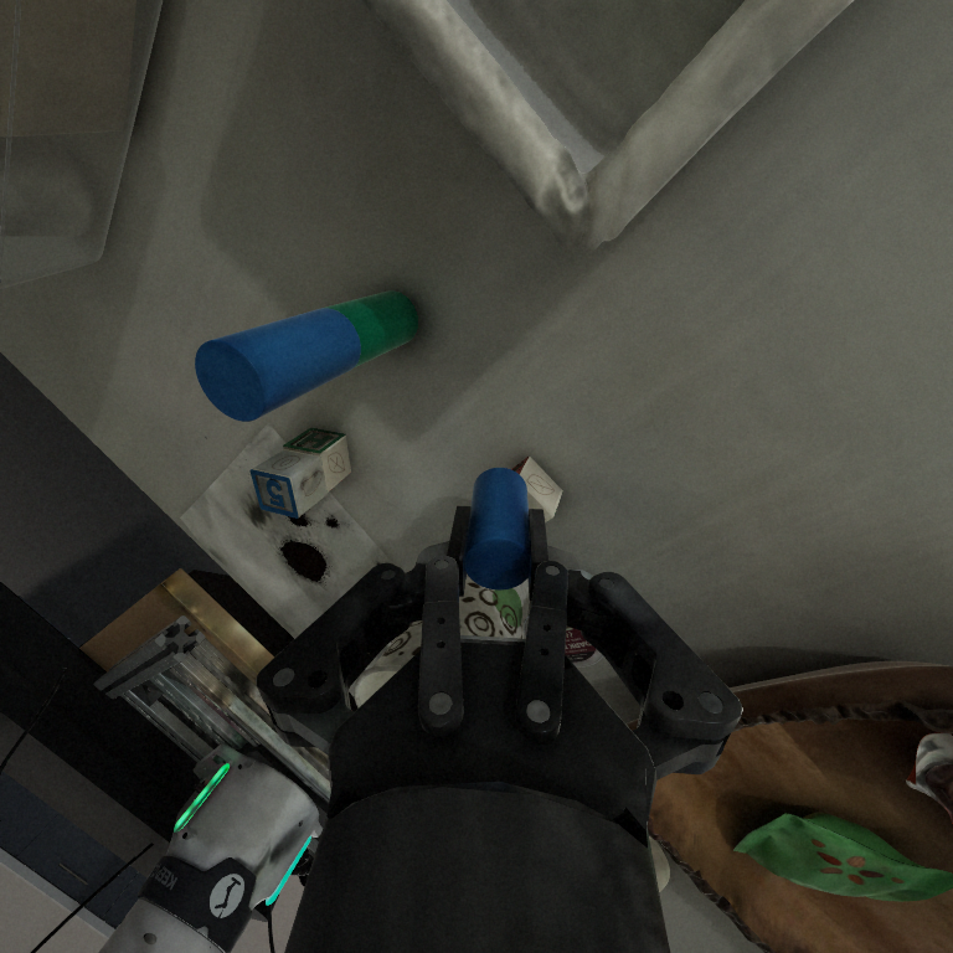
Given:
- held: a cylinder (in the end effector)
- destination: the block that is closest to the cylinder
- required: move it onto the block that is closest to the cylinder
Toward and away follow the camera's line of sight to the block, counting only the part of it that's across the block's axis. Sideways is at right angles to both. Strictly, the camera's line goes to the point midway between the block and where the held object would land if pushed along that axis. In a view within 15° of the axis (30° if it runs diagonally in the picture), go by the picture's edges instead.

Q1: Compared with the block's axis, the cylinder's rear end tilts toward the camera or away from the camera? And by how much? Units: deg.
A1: Toward, 6°

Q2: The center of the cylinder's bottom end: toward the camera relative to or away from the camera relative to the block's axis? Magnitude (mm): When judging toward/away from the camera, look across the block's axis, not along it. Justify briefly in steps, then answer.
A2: Leading end at [500, 490], block at [516, 511]
Gap along the axis ≈ 7.0 mm
Pushed straight on, it lands at [503, 483]
Its miss has a component of 18.4 px toward the camera
Scale that way ≈ 1.44 px/mm
Offset = 18.4 / 1.44 = 12.8 mm
Answer: Toward, 12.8 mm

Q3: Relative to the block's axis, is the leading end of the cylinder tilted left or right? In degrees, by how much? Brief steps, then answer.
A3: Leading end at [500, 490]
50 mm back along its center line: [498, 550]
If it were straight, that would be at [467, 547]
The difference has a component of 28.7 px right
At about 2.25 px/mm, that's 28.7 / 2.25 = 12.8 mm
Its rear end leans asin(12.8 / 50) = 15° that way, so its leading end points left
Answer: Left, 15°
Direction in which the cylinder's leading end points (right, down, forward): [0.06, -0.51, 0.86]
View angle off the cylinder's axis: 32°
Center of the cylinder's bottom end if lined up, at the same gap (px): [513, 518]
